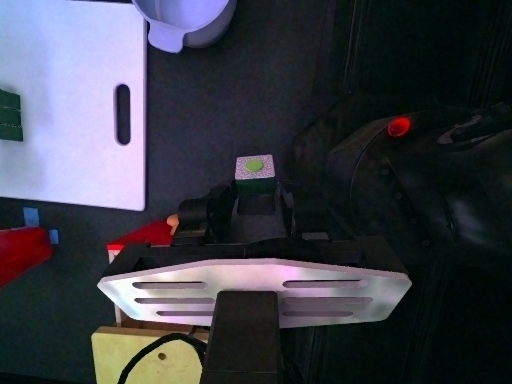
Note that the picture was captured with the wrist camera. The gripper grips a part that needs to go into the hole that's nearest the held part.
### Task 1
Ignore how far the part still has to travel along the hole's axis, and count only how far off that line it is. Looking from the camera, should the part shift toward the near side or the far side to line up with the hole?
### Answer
Near side
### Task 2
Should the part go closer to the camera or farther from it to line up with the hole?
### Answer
Closer
